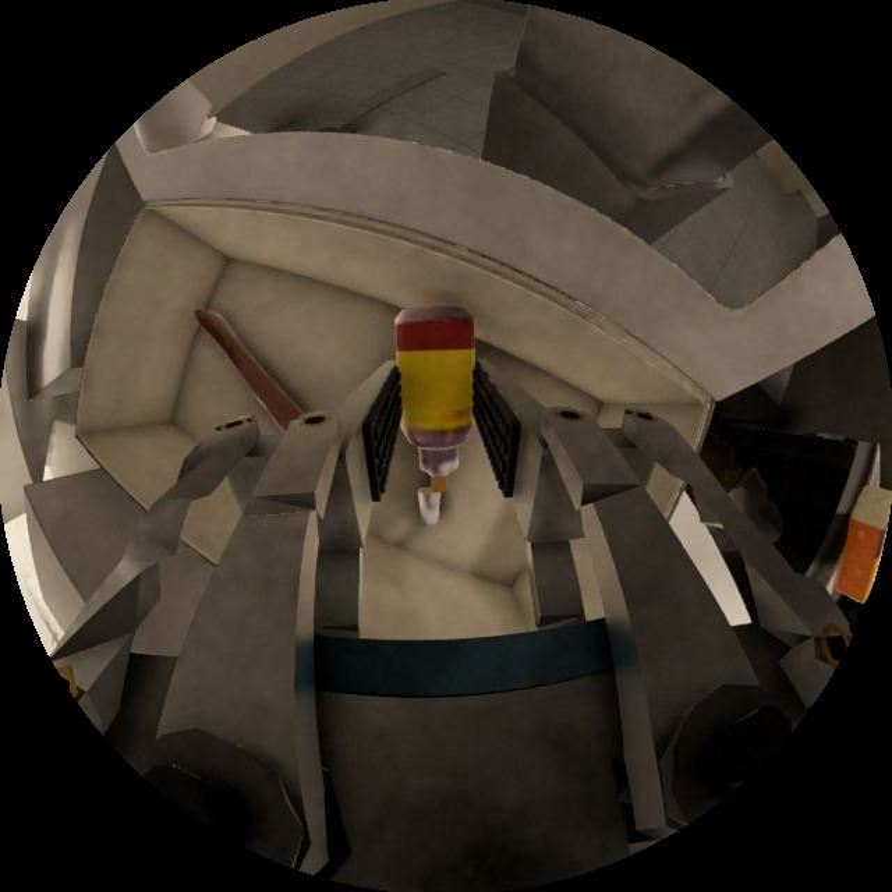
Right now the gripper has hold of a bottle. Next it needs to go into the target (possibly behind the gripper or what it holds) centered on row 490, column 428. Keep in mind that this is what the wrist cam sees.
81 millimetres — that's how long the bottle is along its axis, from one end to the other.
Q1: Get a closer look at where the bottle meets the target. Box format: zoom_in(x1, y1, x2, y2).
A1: zoom_in(360, 400, 500, 540)
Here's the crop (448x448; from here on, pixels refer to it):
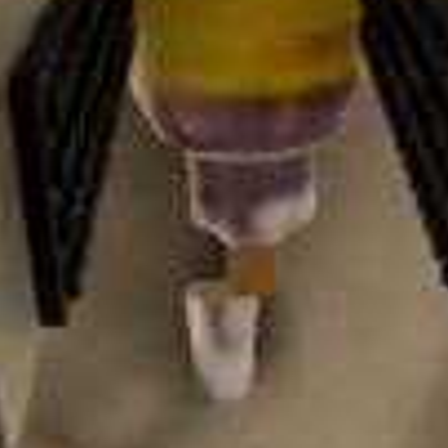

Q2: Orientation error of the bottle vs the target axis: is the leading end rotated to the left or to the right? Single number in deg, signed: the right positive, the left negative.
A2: 1

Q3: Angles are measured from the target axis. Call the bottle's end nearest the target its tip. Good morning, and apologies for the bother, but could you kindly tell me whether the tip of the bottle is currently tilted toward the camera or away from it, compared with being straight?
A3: Away

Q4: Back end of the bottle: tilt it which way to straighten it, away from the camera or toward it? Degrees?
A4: Away from the camera, 10°

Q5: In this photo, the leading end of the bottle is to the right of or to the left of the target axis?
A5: right

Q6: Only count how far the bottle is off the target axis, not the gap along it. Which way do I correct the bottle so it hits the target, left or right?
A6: left
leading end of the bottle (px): [255, 285]
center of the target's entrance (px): [220, 291]
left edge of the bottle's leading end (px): [230, 286]
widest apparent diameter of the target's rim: 59 px
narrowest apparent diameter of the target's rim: 17 px
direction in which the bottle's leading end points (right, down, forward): [0.02, 0.94, 0.33]
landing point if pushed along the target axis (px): [255, 290]
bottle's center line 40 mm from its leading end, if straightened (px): [250, 9]
